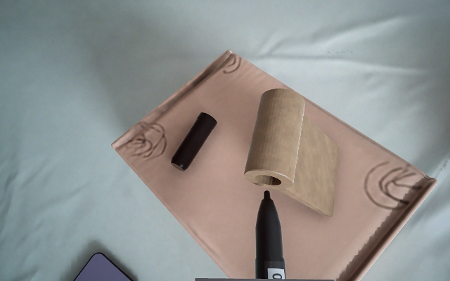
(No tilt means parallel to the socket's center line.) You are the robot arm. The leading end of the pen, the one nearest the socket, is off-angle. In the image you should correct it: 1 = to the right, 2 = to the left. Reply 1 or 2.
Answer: 1
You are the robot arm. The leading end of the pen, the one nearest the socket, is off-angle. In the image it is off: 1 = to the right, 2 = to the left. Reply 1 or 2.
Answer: 2
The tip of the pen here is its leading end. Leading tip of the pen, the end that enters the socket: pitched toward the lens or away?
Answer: Away
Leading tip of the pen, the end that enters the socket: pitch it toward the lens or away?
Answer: Toward the lens
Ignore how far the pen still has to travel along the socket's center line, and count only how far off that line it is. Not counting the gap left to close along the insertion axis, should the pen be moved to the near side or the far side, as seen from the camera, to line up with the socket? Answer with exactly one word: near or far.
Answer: near
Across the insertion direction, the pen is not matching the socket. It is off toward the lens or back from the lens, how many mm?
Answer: Back from the lens, 6.7 mm.
